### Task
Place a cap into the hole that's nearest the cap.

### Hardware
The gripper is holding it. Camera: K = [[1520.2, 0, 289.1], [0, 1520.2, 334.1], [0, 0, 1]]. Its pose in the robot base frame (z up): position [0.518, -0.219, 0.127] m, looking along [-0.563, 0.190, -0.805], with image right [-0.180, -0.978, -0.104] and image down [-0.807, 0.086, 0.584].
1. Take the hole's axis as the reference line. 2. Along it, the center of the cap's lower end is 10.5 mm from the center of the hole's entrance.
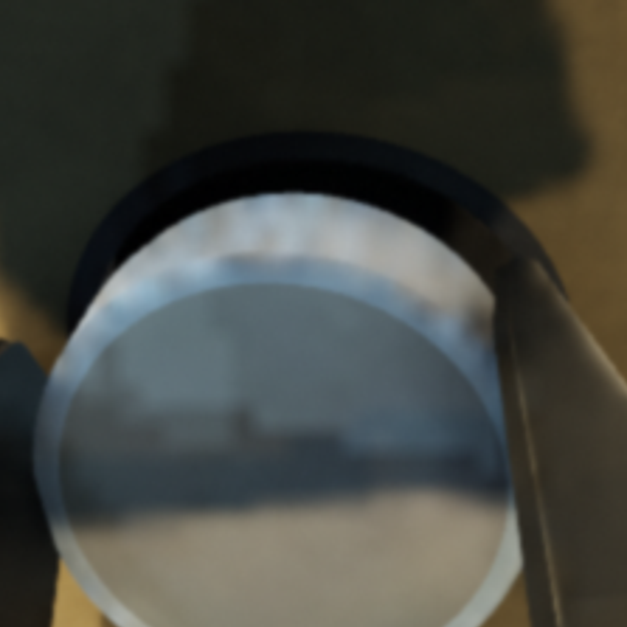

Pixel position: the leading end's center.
(302, 405)
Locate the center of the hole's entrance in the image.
(317, 357)
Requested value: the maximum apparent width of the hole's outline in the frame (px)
452 px
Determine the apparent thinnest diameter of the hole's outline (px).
362 px
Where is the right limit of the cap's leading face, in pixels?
(524, 444)
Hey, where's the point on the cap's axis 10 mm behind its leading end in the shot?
(287, 463)
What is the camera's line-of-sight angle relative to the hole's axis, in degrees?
37.1°
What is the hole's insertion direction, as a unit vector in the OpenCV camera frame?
[0.10, -0.58, 0.80]
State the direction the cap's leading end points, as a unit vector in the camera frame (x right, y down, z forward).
[0.13, -0.42, 0.90]
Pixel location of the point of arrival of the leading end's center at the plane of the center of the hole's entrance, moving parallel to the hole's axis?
(313, 333)
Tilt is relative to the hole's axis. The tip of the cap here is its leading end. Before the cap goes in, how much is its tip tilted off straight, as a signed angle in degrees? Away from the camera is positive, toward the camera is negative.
+10.7°
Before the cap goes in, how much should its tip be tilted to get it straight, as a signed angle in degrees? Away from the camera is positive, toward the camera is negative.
-10.7°
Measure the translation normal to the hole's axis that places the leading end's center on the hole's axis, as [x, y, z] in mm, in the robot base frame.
[-2.7, 0.1, 0.0]
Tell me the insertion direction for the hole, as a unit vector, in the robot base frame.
[0.00, 0.00, -1.00]
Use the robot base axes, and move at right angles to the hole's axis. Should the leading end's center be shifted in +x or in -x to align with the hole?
-x
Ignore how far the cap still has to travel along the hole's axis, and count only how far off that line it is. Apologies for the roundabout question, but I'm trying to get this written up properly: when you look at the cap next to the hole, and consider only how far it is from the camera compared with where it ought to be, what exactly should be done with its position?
Move it farther from the camera
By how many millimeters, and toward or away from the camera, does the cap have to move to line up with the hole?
3 mm away from the camera.
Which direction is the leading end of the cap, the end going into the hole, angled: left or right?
right
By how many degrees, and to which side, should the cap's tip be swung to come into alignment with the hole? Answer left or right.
2.6 degrees, left
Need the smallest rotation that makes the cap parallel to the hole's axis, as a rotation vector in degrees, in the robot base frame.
[-1, -11, 0]
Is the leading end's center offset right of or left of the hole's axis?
left
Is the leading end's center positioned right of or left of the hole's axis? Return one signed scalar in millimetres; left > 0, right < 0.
1
